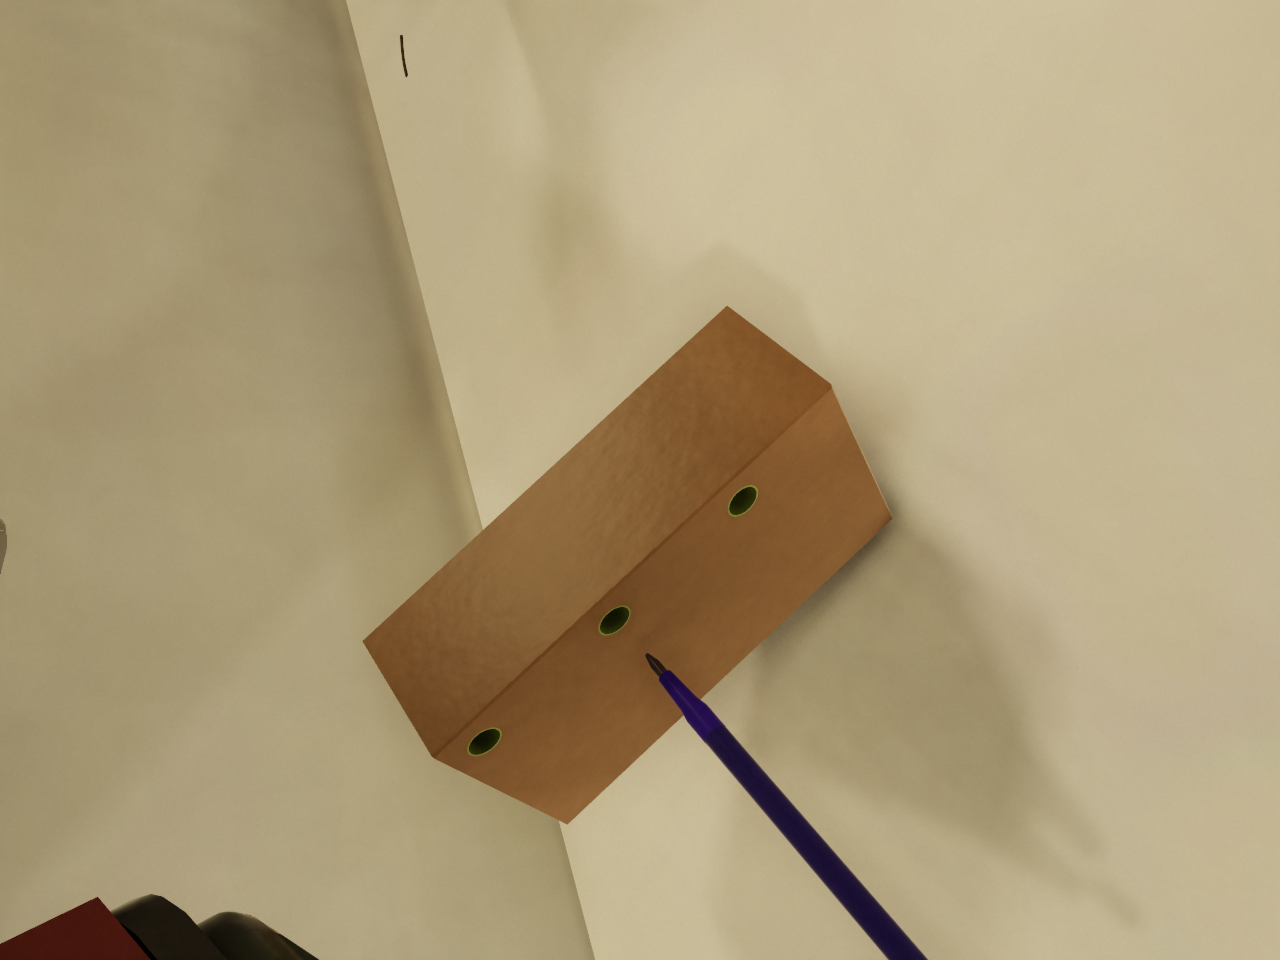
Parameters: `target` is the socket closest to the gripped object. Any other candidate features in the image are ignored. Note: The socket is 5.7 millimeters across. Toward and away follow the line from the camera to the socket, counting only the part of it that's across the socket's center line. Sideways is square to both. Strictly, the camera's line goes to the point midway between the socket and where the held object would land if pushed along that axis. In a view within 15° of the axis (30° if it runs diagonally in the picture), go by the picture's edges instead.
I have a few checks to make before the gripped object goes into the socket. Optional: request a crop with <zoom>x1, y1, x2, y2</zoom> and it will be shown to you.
<zoom>570, 580, 780, 790</zoom>
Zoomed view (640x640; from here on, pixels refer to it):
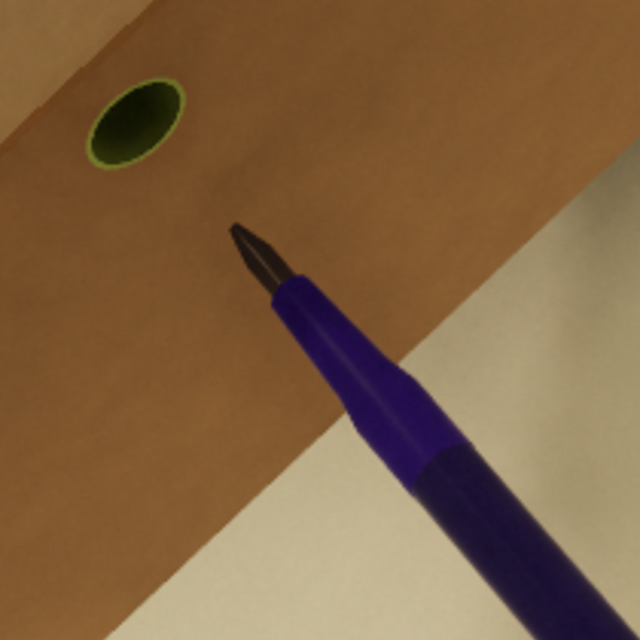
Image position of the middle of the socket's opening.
x=136, y=123
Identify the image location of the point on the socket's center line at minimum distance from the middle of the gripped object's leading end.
x=170, y=163
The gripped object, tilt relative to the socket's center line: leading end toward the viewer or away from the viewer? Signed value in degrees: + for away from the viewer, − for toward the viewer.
1
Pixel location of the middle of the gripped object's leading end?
x=234, y=227
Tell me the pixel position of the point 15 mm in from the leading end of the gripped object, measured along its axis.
x=392, y=412
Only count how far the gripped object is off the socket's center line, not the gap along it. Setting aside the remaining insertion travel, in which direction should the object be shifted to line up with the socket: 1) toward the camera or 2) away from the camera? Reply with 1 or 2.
1
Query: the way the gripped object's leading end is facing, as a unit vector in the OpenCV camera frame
[-0.55, -0.55, 0.63]
